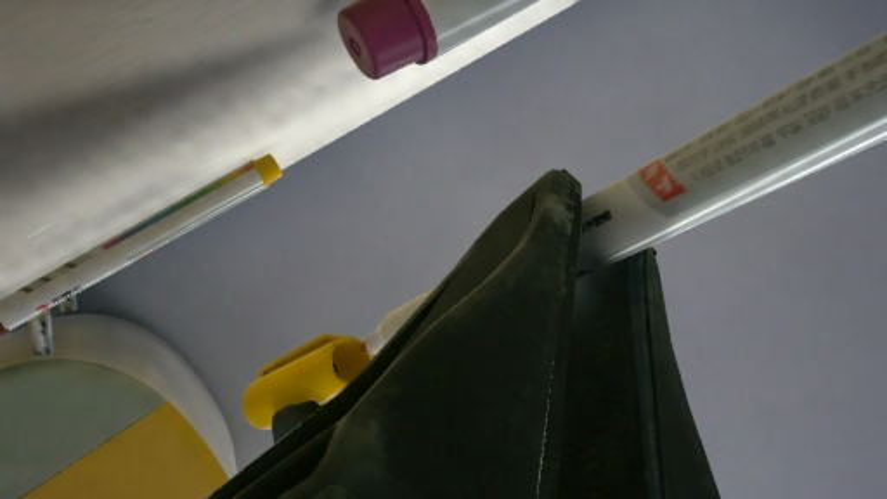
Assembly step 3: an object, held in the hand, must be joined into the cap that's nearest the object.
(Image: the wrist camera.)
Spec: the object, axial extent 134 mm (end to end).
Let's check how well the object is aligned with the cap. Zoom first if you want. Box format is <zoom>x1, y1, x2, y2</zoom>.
<zoom>240, 280, 420, 460</zoom>
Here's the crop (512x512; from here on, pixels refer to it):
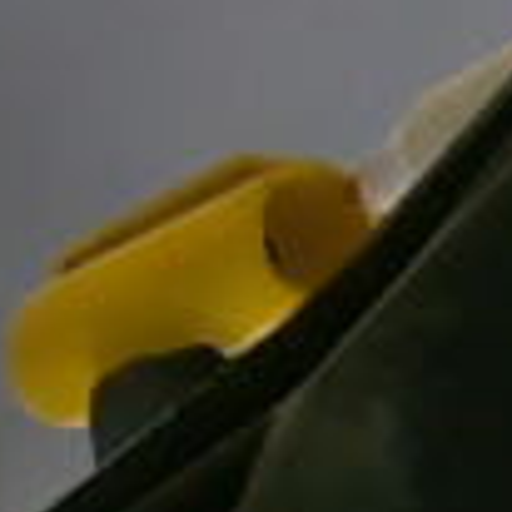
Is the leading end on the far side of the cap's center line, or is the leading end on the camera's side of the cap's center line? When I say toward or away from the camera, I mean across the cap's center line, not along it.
Camera's side
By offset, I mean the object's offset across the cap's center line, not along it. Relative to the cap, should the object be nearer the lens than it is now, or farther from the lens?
Farther
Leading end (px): (347, 200)
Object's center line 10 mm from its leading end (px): (426, 160)
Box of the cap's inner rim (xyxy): [261, 169, 371, 294]
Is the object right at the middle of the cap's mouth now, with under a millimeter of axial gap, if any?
No
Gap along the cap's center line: 9.2 mm
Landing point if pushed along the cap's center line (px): (281, 234)
